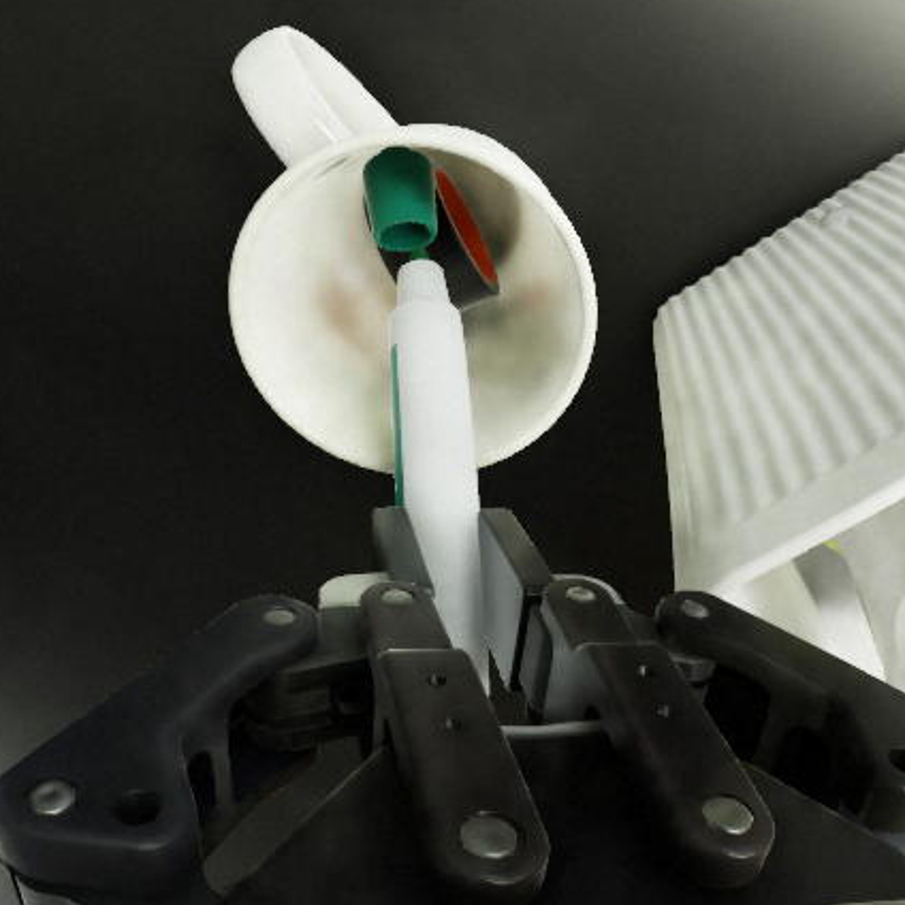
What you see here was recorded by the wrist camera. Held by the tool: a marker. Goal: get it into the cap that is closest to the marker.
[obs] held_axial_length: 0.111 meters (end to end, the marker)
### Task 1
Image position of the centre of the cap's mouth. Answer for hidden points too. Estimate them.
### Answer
(405, 236)
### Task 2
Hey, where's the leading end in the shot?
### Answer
(418, 250)
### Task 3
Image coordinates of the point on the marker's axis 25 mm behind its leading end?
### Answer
(425, 331)
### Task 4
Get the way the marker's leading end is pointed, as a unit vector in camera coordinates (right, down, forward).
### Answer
[0.00, -0.95, 0.30]
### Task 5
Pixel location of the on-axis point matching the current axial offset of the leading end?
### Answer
(407, 258)
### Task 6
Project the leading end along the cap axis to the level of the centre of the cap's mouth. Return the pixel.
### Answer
(416, 228)
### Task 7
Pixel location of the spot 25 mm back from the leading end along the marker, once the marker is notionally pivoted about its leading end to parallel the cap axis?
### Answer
(425, 338)
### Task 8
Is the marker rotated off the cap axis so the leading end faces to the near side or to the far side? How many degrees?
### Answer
7.2 deg to the far side
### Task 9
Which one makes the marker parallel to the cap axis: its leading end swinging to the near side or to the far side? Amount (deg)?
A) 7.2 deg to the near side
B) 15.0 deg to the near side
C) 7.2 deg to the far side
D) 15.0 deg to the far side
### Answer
A
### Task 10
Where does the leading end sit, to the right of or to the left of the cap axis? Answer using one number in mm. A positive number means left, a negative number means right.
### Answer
-3.1
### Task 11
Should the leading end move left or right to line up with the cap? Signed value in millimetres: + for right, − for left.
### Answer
-3.1
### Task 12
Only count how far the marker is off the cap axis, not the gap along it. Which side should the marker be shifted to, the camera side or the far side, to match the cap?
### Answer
The far side, 3.3 mm.
